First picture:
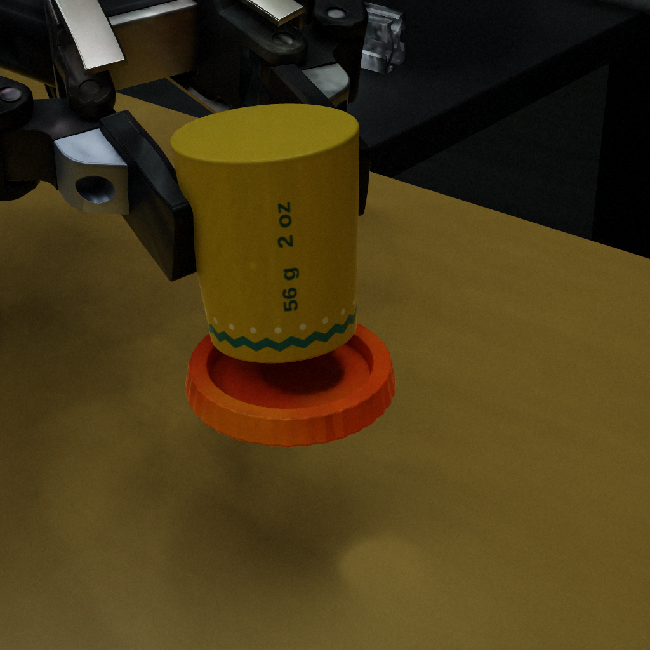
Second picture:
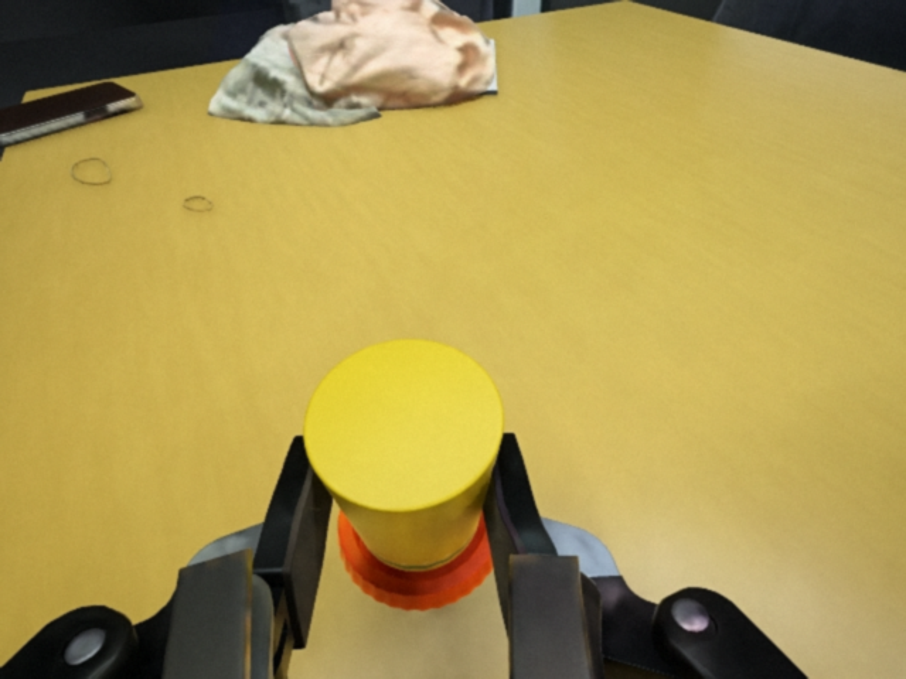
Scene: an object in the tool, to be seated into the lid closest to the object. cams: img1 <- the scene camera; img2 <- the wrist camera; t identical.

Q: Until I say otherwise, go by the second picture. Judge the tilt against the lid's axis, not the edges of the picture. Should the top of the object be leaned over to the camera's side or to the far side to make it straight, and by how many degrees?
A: To the far side, 7 degrees.
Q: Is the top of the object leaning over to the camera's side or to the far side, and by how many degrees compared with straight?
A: To the camera's side, 7 degrees.
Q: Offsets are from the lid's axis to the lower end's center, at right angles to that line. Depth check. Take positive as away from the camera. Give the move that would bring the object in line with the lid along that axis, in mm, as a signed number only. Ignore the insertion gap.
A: +2.6
